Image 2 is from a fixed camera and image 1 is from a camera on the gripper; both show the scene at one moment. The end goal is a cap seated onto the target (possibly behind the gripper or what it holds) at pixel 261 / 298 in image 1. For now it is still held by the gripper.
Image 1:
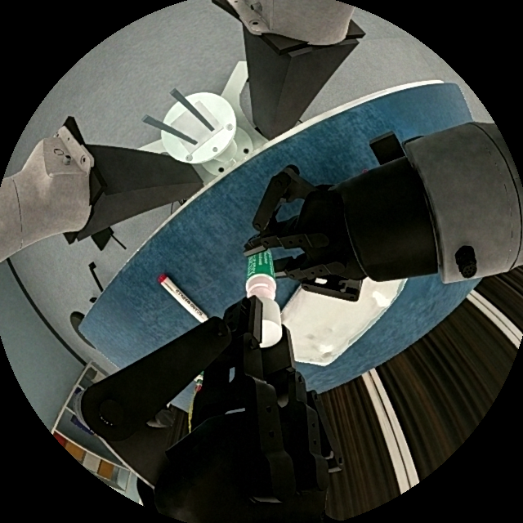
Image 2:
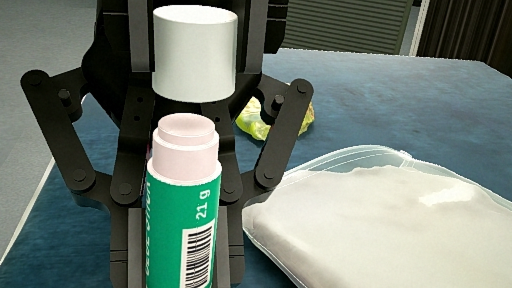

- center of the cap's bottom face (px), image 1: [261, 311]
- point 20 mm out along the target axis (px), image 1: [261, 315]
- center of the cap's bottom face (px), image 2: [193, 87]
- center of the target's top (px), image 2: [186, 123]
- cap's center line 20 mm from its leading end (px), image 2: [195, 25]
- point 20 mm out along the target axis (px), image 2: [189, 66]
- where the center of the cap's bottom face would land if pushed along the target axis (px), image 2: [192, 125]
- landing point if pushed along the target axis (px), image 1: [261, 300]
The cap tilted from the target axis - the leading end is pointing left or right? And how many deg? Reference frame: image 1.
right, 1°
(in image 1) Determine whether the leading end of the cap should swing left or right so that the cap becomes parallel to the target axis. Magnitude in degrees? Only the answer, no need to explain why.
left, 1°
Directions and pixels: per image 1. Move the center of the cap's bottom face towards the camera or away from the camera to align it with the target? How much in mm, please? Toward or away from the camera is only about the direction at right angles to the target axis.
towards, 2.1 mm
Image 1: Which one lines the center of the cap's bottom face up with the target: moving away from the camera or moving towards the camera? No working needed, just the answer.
towards
